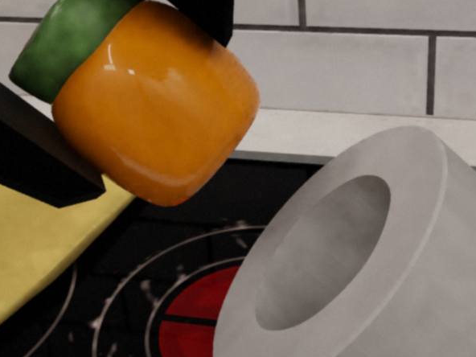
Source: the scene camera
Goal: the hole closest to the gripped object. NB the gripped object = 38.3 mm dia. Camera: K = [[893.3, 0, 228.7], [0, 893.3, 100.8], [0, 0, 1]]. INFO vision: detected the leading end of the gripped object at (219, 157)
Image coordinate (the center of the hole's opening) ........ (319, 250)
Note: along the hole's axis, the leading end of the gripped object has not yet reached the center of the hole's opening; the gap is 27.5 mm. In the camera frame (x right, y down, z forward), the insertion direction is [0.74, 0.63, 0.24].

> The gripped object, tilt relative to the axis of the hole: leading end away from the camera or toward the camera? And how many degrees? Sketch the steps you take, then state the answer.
If it were straight, the gripped object would be seen about 74° from end-on
It's seen about 82° from end-on
Its tail end leans 82 - 74 = 8° away from the camera, so its leading end points toward the camera
Answer: 8 deg toward

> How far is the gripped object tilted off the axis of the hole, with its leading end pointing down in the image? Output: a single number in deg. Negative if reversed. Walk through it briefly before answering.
Leading end at (219, 157)
30 mm back along its center line: (114, 66)
If it were straight, that would be at (113, 68)
The difference has a component of 2.0 px up in the image
At about 4.74 px/mm, that's 2.0 / 4.74 = 0.4 mm
Its tail end leans asin(0.4 / 30) = 1° that way, so its leading end points down in the image
Answer: 1

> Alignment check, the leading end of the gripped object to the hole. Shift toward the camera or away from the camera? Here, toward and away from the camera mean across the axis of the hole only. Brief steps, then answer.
Leading end at (219, 157), hole at (319, 250)
Gap along the axis ≈ 27.5 mm
Pushed straight in, it lands at (310, 232)
Its miss has a component of 18.6 px away from the camera
Scale that way ≈ 1.86 px/mm
Offset = 18.6 / 1.86 = 10.0 mm
Answer: toward
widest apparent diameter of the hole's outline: 191 px
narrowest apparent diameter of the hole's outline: 80 px
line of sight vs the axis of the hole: 66 deg
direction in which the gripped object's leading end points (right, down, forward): [0.75, 0.65, 0.10]
